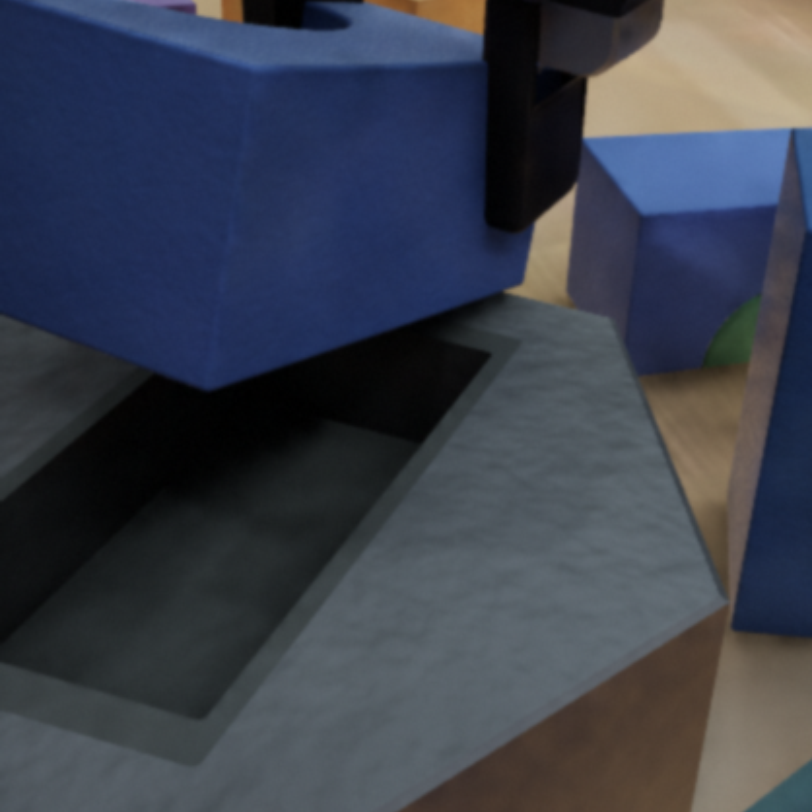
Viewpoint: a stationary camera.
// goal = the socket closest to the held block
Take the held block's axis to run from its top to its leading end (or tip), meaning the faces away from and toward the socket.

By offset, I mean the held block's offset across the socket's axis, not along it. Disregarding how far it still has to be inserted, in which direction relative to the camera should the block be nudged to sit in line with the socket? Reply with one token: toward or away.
toward
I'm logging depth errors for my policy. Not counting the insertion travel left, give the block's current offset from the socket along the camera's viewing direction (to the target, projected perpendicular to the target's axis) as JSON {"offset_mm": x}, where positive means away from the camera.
{"offset_mm": 25.6}
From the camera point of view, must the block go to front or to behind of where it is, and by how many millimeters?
To front, 25.6 mm
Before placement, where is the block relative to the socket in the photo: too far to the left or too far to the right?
It's too far to the right.
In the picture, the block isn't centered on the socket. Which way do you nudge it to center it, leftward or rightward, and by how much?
Leftward, 6.7 mm
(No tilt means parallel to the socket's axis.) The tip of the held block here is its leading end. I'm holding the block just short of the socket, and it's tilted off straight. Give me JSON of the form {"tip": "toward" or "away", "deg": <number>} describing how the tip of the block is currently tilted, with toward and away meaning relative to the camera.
{"tip": "toward", "deg": 12}
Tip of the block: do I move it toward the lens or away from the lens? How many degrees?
Away from the lens, 12°
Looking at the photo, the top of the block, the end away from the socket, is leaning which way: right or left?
right
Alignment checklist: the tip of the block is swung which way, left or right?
left
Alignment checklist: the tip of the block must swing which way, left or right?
right
